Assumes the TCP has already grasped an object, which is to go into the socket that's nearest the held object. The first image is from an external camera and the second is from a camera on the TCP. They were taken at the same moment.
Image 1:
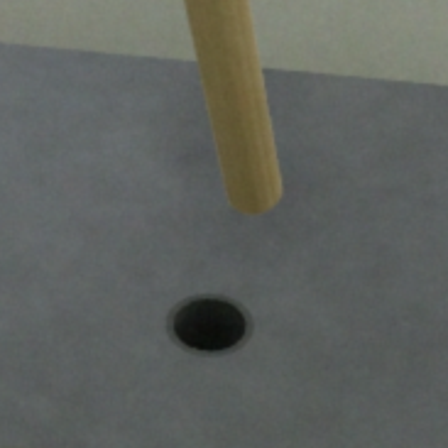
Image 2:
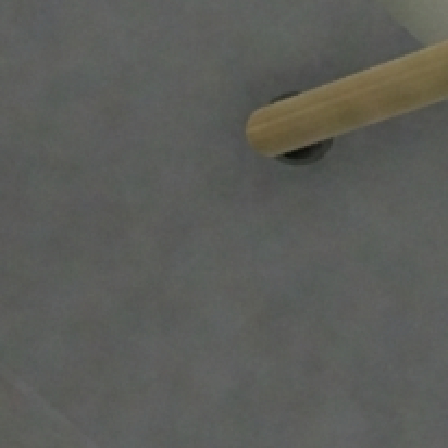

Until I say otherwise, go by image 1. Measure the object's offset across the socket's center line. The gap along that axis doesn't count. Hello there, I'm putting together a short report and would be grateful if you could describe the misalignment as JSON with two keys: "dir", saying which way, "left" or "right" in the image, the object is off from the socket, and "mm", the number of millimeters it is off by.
{"dir": "right", "mm": 4}
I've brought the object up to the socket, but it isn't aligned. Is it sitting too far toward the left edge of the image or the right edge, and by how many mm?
The right edge, 4 mm
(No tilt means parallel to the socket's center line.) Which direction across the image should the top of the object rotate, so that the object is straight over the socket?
Right
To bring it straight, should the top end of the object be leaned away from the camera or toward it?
Lean it 5.9 degrees away from the camera.
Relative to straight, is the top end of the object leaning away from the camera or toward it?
It leans 5.9 degrees toward the camera.
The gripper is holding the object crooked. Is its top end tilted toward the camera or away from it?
toward
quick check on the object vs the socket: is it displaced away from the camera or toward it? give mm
away from the camera, 6 mm
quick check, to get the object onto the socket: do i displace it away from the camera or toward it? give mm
toward the camera, 6 mm
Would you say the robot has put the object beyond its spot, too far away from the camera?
Yes
